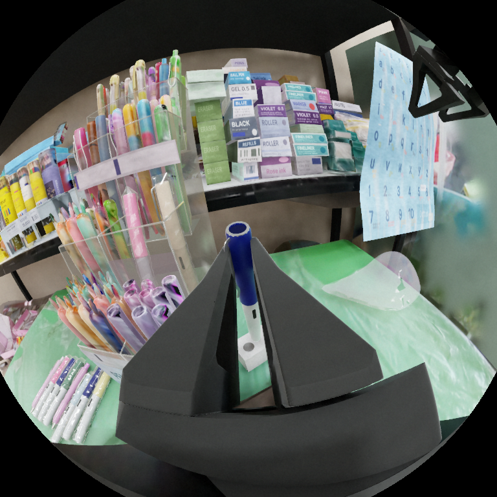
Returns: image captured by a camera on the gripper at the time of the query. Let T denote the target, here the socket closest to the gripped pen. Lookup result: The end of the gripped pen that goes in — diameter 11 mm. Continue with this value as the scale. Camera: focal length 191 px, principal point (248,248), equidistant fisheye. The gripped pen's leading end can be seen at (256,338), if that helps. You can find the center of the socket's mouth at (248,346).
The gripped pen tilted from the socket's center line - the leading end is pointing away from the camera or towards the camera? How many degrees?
away, 14 deg
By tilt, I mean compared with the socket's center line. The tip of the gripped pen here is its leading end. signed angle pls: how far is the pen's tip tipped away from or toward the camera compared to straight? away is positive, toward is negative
+14°
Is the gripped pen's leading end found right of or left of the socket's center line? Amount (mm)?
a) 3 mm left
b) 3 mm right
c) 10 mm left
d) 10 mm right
d
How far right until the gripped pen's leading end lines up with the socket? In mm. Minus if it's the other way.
-10
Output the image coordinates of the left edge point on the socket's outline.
(243,348)
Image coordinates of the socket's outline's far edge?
(247,342)
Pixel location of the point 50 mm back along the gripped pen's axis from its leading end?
(252,317)
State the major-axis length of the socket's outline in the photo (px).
11 px
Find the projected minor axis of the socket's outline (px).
9 px
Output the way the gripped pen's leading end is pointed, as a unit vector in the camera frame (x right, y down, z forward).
[0.09, 0.73, 0.68]
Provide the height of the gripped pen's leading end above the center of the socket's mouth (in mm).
17 mm
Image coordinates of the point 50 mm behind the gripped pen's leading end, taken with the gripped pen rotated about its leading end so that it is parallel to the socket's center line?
(250,305)
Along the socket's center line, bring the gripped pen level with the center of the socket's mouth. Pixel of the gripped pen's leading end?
(257,346)
